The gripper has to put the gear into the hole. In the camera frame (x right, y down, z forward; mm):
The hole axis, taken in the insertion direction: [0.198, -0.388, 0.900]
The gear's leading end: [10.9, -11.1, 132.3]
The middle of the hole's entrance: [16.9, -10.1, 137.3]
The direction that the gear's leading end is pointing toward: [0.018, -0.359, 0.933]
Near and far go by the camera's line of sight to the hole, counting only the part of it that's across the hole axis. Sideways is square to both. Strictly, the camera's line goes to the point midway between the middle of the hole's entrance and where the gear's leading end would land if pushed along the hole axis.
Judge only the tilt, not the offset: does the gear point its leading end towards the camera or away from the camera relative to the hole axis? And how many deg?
Away, 5°
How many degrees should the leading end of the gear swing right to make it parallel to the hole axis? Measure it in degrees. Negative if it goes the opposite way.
9
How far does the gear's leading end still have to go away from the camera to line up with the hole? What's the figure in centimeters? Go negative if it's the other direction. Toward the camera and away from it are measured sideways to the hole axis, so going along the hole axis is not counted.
0.14
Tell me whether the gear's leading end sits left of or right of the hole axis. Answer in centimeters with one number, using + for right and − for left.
-0.56
